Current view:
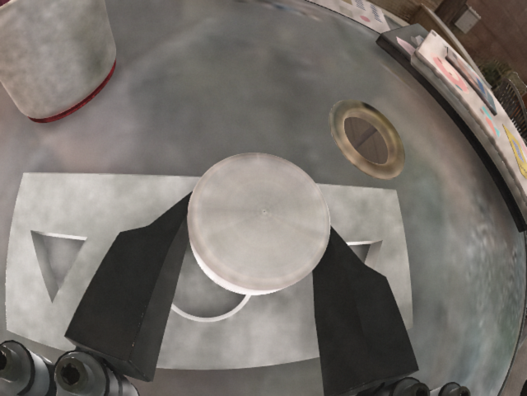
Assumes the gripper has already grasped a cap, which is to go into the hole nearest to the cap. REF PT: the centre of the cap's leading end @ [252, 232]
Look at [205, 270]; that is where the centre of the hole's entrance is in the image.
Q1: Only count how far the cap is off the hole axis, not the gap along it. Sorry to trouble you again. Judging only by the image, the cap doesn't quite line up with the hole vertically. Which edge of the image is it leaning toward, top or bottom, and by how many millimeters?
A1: Top, 13 mm
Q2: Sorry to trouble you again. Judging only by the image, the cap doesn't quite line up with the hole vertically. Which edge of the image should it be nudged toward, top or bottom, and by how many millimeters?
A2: Bottom, 13 mm
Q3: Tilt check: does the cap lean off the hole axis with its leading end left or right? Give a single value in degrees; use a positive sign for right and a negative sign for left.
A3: 1
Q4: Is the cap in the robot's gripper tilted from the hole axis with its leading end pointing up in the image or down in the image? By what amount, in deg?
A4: down, 6°
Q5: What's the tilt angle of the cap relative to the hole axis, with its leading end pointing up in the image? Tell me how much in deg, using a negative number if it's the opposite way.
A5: -6
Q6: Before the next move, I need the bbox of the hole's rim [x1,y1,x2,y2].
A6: [153, 219, 256, 321]
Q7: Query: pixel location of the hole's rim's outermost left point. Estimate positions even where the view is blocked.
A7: [153, 265]
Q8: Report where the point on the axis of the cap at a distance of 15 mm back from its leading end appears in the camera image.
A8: [261, 216]
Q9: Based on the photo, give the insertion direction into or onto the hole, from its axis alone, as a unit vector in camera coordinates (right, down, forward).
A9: [-0.23, 0.34, 0.91]
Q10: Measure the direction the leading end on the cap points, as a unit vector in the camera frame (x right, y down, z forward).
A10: [-0.21, 0.43, 0.88]
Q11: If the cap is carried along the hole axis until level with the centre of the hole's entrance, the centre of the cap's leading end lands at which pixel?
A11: [243, 242]
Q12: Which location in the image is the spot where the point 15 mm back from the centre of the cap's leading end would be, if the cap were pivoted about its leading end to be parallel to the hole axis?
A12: [262, 221]
